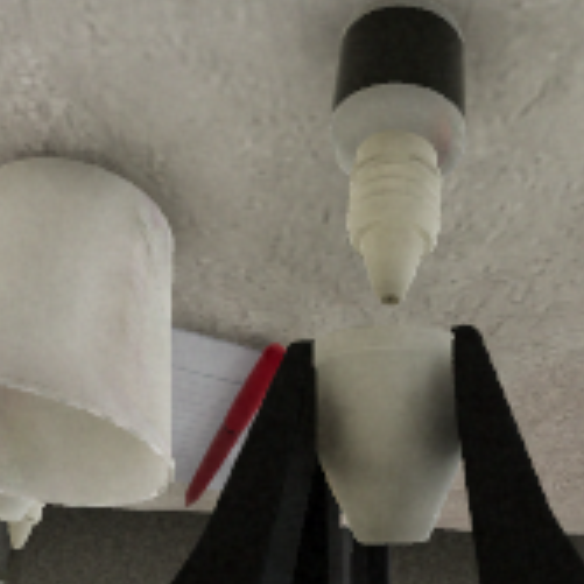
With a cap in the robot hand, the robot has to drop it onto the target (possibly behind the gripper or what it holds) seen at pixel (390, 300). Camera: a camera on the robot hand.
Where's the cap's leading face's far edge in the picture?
(386, 362)
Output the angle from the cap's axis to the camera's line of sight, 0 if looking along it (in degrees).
74.6
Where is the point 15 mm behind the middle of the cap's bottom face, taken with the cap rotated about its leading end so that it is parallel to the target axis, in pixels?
(386, 450)
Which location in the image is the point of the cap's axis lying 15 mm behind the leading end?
(390, 458)
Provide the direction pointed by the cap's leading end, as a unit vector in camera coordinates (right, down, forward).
[-0.04, -0.95, 0.31]
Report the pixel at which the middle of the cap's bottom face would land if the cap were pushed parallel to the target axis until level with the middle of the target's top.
(387, 299)
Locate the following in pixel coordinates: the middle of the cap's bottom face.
(387, 344)
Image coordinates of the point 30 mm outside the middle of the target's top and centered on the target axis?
(389, 512)
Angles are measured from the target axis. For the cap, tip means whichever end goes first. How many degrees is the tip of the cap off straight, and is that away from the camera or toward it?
14.5°, toward the camera
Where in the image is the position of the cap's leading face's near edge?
(388, 323)
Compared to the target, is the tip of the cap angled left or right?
Left.
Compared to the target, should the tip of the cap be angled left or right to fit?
Right.
